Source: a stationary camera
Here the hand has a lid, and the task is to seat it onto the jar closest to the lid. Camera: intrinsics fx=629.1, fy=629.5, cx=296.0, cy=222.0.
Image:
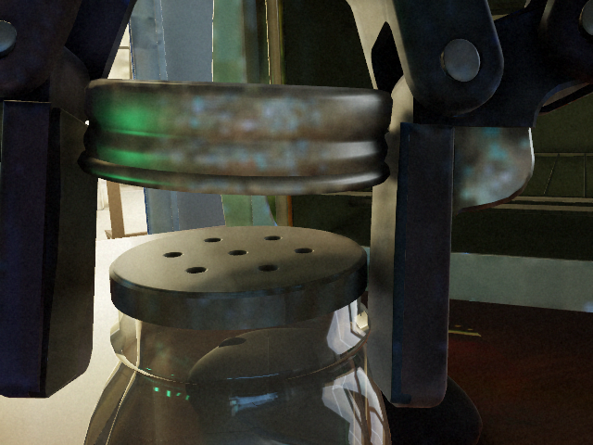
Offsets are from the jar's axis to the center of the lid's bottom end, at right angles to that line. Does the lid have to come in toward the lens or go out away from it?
out
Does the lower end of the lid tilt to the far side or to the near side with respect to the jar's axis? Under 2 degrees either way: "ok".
ok
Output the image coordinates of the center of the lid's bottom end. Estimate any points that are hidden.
(235, 167)
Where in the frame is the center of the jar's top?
(239, 251)
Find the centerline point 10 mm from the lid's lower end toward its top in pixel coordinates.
(236, 99)
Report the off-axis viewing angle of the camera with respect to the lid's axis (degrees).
82.2 degrees
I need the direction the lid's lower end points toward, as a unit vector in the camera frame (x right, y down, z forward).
[-0.04, 0.97, 0.22]
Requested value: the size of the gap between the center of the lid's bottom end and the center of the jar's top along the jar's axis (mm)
14.2 mm
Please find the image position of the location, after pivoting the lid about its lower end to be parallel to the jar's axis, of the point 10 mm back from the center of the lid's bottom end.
(230, 99)
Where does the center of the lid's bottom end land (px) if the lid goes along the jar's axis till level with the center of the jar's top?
(241, 258)
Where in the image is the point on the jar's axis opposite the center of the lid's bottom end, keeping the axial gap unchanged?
(233, 163)
